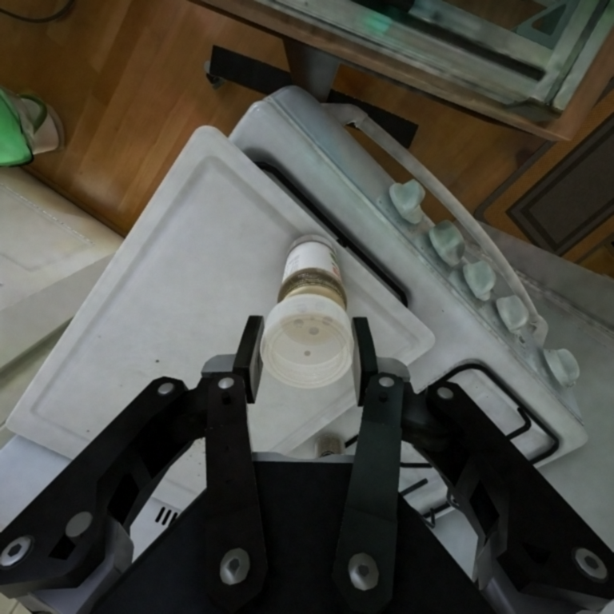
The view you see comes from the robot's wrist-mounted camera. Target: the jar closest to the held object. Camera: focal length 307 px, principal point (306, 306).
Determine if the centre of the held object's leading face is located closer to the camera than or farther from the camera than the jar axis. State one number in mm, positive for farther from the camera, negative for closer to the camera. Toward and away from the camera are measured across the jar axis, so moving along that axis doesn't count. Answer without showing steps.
-5
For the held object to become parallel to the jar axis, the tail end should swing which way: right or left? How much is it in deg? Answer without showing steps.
0 deg
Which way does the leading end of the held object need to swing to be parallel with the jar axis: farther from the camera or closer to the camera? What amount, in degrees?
farther, 1 deg
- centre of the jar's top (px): (312, 318)
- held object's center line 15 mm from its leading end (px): (307, 349)
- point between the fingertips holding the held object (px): (308, 330)
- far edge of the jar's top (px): (311, 346)
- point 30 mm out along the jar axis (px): (312, 348)
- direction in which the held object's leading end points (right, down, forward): [0.02, -0.47, 0.88]
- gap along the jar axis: 23 mm
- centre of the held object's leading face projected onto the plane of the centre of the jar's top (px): (308, 311)
